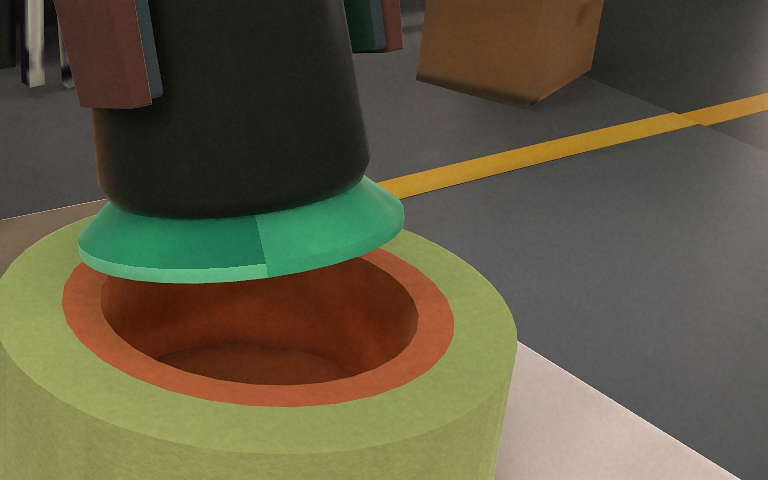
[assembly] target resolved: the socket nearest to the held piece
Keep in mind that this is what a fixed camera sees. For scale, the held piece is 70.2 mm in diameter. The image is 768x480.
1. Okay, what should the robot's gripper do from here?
Tilt the held piece's rear end 10° to the right and 10° toward the viewer, pivoting on its lower end. Move the held piece 5.2 mm to the right and 1.2 mm away from the viewer. Then slide it straight in.

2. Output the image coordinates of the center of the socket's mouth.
(261, 301)

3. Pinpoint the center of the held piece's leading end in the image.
(243, 232)

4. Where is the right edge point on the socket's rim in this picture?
(418, 313)

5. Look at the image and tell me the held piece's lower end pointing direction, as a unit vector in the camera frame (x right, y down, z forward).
[0.07, 0.96, 0.28]

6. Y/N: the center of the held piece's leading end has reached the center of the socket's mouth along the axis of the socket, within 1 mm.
No

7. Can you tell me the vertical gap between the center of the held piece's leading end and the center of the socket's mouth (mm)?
17.5 mm

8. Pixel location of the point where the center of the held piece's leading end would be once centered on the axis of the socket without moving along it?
(267, 231)

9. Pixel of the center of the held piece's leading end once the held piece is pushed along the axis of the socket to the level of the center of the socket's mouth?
(237, 302)

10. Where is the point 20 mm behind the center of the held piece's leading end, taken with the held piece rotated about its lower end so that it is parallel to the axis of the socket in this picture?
(249, 146)

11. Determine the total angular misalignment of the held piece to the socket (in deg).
14°
